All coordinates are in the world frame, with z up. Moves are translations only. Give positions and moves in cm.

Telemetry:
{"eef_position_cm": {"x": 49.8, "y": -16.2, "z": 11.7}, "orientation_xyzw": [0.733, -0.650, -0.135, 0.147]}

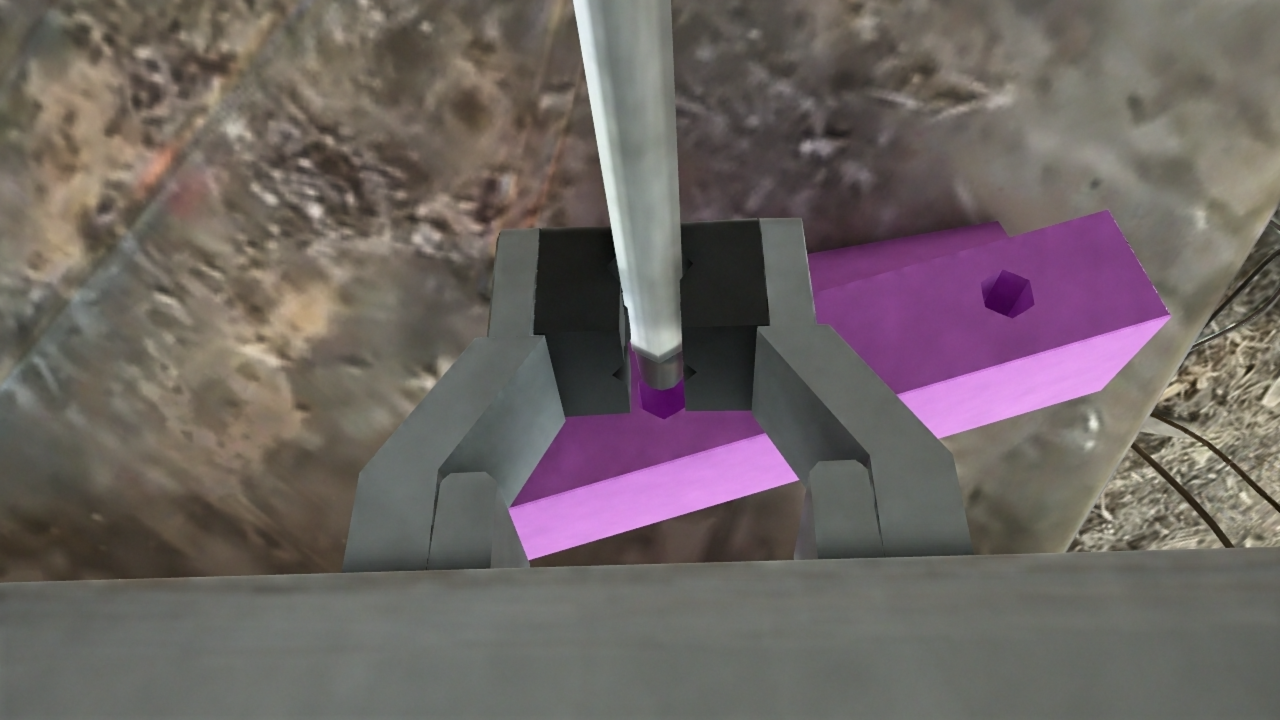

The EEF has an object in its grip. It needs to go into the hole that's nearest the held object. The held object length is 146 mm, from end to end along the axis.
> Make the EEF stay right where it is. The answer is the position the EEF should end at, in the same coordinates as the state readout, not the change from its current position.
{"x": 49.8, "y": -16.2, "z": 11.7}
